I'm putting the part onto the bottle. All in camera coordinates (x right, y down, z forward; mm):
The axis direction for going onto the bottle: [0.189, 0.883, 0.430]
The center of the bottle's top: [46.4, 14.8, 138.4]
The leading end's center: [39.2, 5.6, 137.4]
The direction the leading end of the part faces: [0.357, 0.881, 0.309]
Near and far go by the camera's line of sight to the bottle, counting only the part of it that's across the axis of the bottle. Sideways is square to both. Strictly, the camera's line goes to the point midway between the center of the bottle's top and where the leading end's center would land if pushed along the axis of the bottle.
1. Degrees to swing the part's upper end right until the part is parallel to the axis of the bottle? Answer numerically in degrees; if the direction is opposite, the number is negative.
11

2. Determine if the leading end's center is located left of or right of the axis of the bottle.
Left

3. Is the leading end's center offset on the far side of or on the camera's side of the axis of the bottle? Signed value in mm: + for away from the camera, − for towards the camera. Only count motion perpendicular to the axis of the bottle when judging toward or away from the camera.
1.8

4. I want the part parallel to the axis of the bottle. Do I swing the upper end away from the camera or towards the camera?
Towards
